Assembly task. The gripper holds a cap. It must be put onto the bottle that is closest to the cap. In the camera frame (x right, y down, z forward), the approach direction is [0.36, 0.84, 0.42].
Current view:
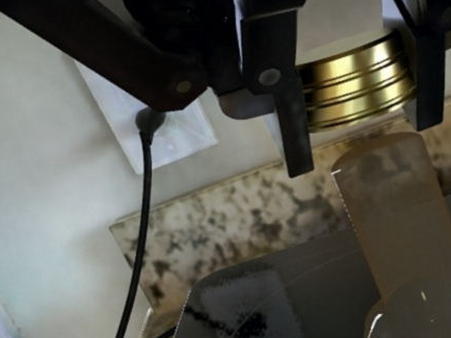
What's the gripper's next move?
Swing the cap's back end 3.1° left and 6.5° towards the camera, pivoting on its bottom. Then push it straight on.
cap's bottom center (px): (359, 111)
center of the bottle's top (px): (377, 154)
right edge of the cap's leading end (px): (419, 91)
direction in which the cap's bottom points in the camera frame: [0.31, 0.90, 0.32]
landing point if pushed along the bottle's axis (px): (375, 154)
